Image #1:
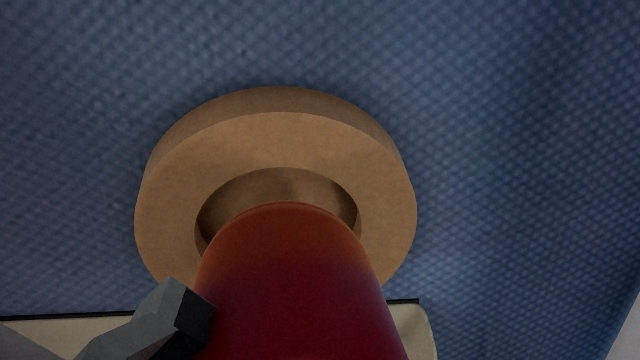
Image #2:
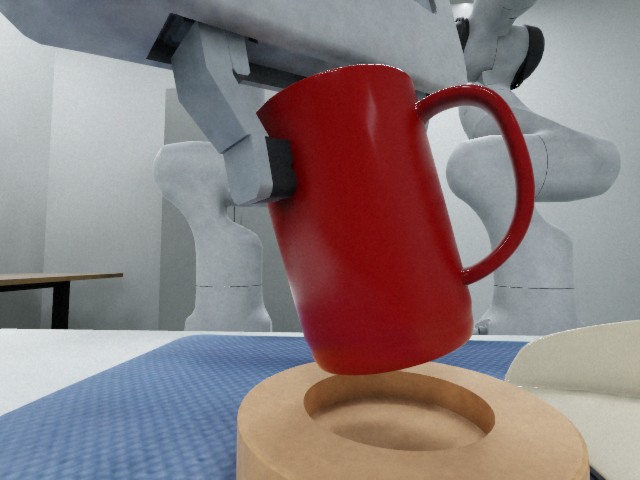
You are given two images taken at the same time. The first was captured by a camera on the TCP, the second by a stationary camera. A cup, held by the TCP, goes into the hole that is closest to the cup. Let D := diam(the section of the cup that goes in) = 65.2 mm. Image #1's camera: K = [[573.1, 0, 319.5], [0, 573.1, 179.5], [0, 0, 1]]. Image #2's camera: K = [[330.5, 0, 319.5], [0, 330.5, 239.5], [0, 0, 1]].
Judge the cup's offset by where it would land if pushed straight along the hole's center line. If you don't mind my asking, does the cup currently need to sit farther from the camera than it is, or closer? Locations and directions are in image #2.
closer

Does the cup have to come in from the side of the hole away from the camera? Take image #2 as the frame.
Yes

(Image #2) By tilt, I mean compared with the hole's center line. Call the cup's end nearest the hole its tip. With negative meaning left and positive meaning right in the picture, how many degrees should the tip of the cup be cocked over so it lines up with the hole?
-14.6°

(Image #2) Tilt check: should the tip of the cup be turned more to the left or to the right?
left

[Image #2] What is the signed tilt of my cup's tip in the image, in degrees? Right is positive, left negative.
14.6°
